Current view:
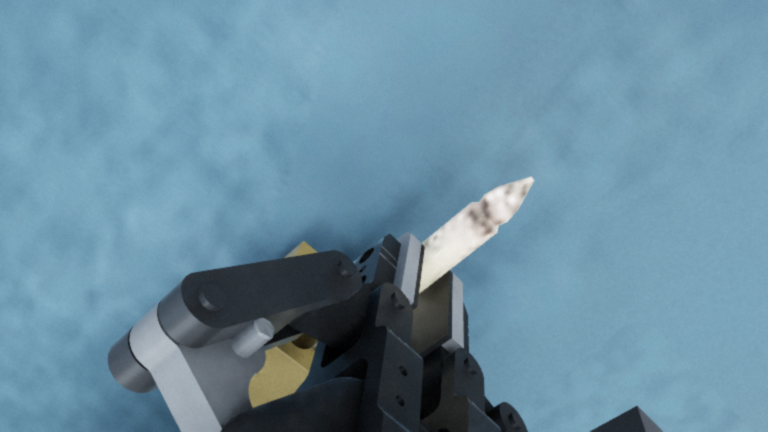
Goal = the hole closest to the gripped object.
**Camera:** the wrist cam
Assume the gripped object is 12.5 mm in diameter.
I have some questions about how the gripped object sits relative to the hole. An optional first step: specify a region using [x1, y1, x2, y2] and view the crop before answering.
[230, 270, 370, 410]
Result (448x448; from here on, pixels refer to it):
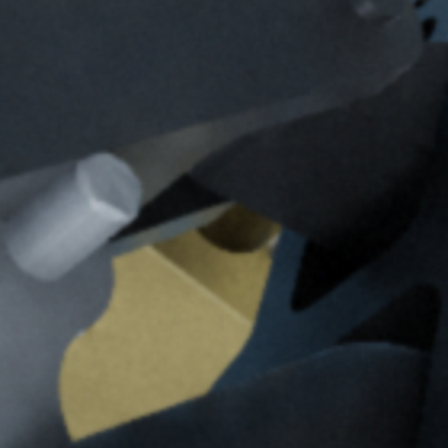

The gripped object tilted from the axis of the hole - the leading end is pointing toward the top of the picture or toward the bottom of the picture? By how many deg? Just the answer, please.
2 degrees down

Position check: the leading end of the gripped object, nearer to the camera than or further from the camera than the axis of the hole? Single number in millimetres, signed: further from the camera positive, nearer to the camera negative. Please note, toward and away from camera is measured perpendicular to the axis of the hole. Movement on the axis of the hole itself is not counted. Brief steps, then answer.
Leading end at (283, 257), hole at (225, 198)
Gap along the axis ≈ 1.8 mm
Pushed straight in, it lands at (273, 264)
Its miss has a component of 0.6 px further from the camera
Scale that way ≈ 6.25 px/mm
Offset = 0.6 / 6.25 = 0.1 mm
So: 0.1

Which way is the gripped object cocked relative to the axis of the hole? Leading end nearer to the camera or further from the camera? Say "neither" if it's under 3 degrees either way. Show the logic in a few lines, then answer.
If it were straight, the gripped object would be seen about 47° from end-on
It's seen about 58° from end-on
Its back end leans 58 - 47 = 11° further from the camera, so its leading end points nearer to the camera
So: Nearer
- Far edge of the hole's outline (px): (259, 174)
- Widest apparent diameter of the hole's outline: 120 px
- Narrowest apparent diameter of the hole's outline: 83 px
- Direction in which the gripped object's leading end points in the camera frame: [-0.71, 0.61, 0.34]
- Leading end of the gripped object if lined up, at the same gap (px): (235, 191)
